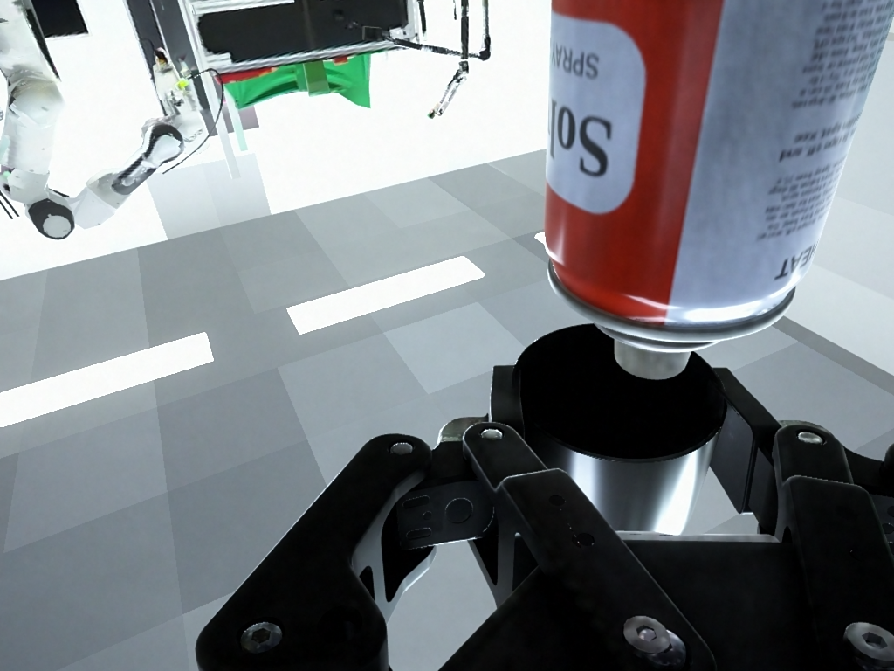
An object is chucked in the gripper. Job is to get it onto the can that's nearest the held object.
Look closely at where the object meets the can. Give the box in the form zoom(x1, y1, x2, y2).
zoom(470, 300, 840, 670)
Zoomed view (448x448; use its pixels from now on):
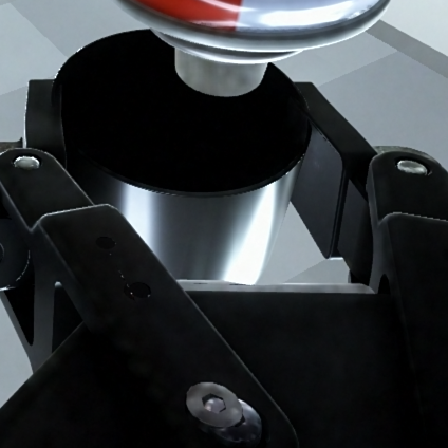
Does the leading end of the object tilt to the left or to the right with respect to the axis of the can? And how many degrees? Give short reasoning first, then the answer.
Leading end at [176, 99]
30 mm back along its center line: [161, 196]
If it were straight, that would be at [163, 197]
The difference has a component of 2.4 px to the left
At about 4.44 px/mm, that's 2.4 / 4.44 = 0.5 mm
Its rear end leans asin(0.5 / 30) = 1° that way, so its leading end points to the right
Answer: 1° right
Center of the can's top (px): [218, 72]
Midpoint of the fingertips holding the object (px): [159, 111]
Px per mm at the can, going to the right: 5.3
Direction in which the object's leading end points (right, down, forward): [-0.05, -0.80, -0.59]
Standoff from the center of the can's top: 8.8 mm
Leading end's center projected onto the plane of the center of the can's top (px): [180, 66]
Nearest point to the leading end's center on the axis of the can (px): [212, 105]
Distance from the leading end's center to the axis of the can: 7.2 mm
